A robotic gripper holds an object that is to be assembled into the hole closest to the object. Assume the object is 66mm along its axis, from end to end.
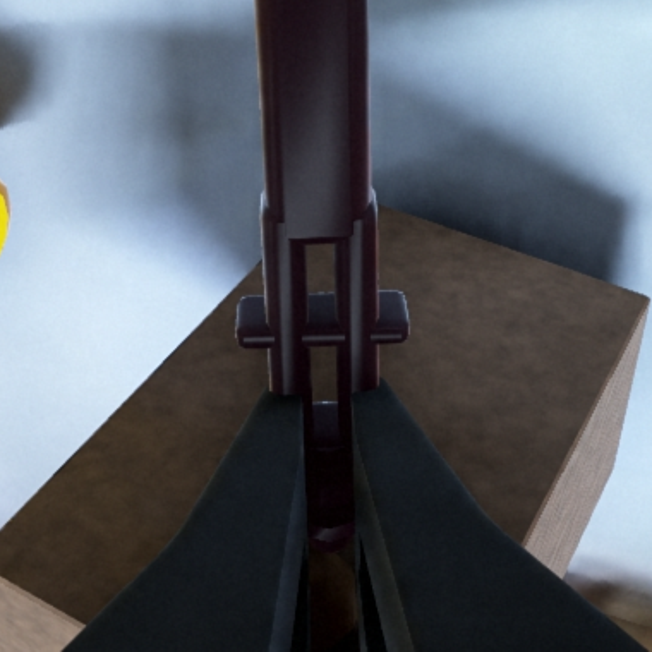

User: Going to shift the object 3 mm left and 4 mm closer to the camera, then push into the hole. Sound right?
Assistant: No. Swing the object's rear end 10.0° closer to the camera, pivoting on its leading end. Then make that move, and guide it straight in.
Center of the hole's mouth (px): (297, 597)
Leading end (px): (330, 545)
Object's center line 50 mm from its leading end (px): (314, 84)
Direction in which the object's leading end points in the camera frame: [0.02, 0.91, 0.42]
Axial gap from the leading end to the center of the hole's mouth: 3 mm
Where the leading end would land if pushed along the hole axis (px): (329, 560)
